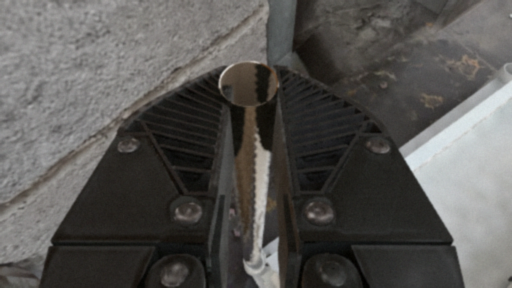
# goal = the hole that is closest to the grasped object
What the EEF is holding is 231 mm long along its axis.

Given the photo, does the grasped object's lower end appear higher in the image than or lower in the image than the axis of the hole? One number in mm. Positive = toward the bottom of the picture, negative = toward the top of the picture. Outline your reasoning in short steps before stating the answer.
Bottom at (251, 255), hole at (254, 259)
Gap along the axis ≈ 2.3 mm
Pushed straight in, it lands at (251, 256)
Its miss has a component of 3.1 px toward the top of the picture
Scale that way ≈ 1.19 px/mm
Offset = 3.1 / 1.19 = 2.6 mm
Answer: -2.6
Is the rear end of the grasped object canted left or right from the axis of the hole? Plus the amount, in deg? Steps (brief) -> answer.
Bottom at (251, 255)
50 mm back along its center line: (251, 242)
If it were straight, that would be at (252, 246)
The difference has a component of 0.5 px left
At about 1.35 px/mm, that's 0.5 / 1.35 = 0.4 mm
Its rear end leans asin(0.4 / 50) = 0° that way
Answer: 0°
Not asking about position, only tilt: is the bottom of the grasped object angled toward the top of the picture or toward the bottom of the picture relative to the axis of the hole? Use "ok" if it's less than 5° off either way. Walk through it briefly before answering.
Bottom at (251, 255)
50 mm back along its center line: (251, 242)
If it were straight, that would be at (252, 246)
The difference has a component of 4.0 px toward the top of the picture
At about 1.39 px/mm, that's 4.0 / 1.39 = 2.9 mm
Its rear end leans asin(2.9 / 50) = 3° that way, so its bottom points toward the bottom of the picture
Answer: ok
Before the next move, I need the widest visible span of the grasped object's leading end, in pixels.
18 px
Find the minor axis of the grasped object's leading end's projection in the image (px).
18 px
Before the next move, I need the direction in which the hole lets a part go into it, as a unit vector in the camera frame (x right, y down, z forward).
[-0.02, 0.44, 0.90]
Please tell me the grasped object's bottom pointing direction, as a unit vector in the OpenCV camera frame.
[-0.01, 0.49, 0.87]
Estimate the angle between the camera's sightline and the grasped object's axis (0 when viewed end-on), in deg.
10°
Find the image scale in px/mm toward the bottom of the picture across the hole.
1.2
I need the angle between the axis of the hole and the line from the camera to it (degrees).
7°
